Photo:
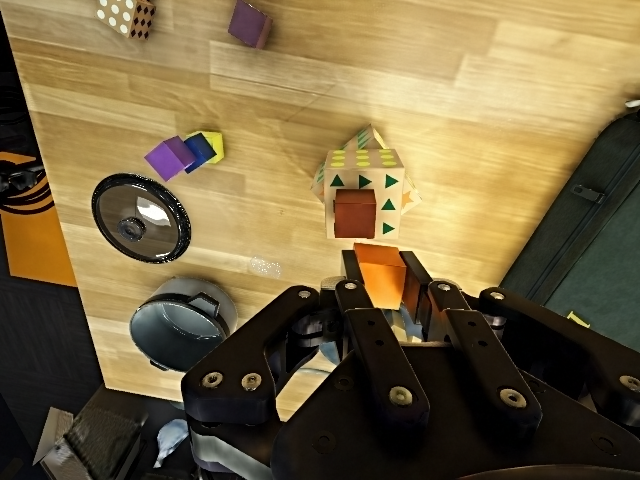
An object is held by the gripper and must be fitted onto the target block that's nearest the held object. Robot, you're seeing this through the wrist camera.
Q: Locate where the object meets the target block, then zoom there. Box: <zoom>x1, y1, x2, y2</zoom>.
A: <zoom>300, 180, 440, 320</zoom>
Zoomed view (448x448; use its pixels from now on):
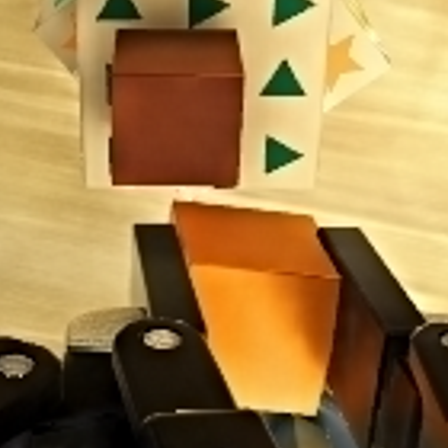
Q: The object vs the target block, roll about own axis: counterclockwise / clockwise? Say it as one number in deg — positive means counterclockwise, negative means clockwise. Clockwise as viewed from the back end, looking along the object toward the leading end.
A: -9
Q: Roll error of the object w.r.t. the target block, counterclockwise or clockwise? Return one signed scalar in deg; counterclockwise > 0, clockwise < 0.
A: -9
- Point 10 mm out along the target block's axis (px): [176, 155]
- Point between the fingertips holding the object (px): [242, 276]
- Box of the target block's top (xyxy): [109, 73, 246, 189]
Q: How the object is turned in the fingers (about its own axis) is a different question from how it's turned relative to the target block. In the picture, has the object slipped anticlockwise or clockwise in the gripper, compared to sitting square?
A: clockwise
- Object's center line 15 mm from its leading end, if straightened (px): [234, 319]
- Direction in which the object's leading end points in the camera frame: [-0.01, -0.38, 0.93]
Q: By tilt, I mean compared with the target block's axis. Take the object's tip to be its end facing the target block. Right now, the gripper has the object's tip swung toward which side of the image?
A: Left
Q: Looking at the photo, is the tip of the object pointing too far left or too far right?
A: It's pointing too far left.
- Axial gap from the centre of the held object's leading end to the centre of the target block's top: 25 mm
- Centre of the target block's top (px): [176, 132]
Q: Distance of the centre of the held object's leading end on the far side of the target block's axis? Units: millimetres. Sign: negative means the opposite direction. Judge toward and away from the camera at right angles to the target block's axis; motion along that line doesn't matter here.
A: 16
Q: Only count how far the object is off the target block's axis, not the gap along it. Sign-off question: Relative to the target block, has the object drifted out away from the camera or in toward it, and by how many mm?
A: Out away from the camera, 16 mm
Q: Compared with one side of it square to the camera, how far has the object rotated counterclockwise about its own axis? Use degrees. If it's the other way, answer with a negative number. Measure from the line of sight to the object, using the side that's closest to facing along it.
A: -28
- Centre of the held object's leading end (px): [229, 270]
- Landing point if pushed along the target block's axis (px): [222, 202]
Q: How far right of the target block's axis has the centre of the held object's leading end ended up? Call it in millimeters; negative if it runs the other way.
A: 8
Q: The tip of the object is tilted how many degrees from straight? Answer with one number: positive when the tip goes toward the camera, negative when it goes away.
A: -7°
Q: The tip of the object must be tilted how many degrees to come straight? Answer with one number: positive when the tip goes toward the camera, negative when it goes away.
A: +7°
